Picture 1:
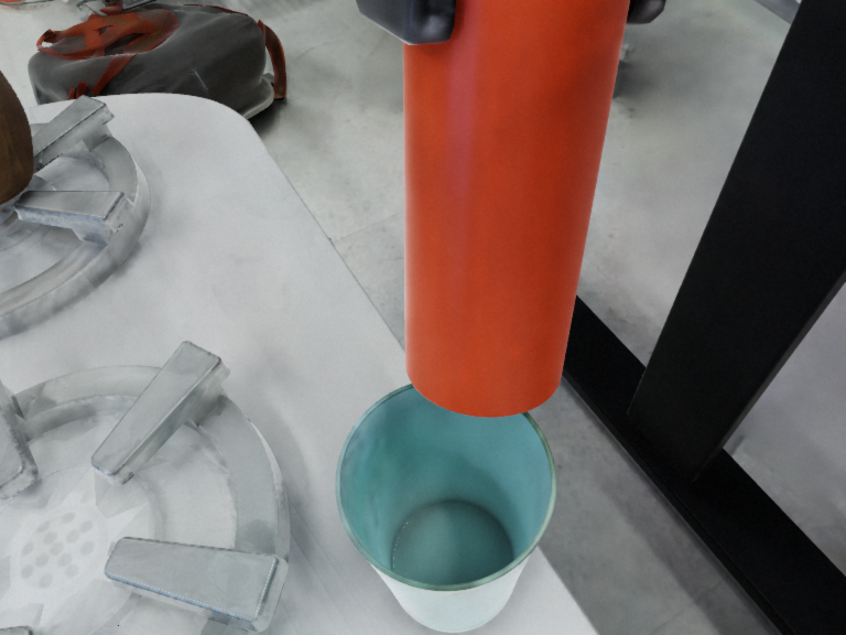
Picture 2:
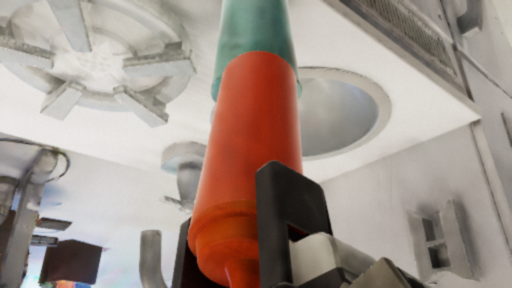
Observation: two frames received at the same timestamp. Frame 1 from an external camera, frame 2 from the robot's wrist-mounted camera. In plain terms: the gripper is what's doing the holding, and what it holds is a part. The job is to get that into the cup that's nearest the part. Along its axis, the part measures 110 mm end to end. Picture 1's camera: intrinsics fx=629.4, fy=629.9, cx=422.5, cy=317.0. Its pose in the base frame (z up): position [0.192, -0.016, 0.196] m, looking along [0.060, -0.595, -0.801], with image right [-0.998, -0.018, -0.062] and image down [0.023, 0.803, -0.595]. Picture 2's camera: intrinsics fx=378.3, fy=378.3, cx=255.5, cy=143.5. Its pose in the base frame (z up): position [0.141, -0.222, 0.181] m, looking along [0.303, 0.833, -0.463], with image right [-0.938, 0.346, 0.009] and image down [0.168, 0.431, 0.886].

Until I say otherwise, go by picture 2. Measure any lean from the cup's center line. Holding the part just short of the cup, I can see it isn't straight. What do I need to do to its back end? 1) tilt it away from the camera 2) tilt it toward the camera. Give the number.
1
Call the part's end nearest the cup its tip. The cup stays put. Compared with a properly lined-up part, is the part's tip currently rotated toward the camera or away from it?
The tip is rotated 20° away from the camera.
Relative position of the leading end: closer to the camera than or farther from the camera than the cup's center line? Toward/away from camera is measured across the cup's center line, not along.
Closer
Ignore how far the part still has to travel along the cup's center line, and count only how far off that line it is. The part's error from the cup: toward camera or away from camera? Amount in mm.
Toward camera, 22.3 mm.
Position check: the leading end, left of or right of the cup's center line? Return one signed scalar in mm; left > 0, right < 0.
-1.3
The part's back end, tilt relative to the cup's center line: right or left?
Left
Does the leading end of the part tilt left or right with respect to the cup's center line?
Right
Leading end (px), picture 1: (482, 366)
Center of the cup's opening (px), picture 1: (444, 473)
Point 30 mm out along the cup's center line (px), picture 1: (438, 405)
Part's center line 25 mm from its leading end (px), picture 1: (490, 267)
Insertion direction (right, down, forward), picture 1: [0.06, 0.60, 0.80]
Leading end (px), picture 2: (259, 83)
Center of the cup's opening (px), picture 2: (256, 94)
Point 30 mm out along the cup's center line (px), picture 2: (257, 146)
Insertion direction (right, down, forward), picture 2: [-0.01, -0.89, 0.46]
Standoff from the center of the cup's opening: 9.5 mm
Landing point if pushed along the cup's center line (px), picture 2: (258, 67)
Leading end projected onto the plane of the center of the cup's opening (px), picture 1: (481, 388)
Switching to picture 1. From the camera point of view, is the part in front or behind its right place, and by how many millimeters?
Behind, 20.6 mm
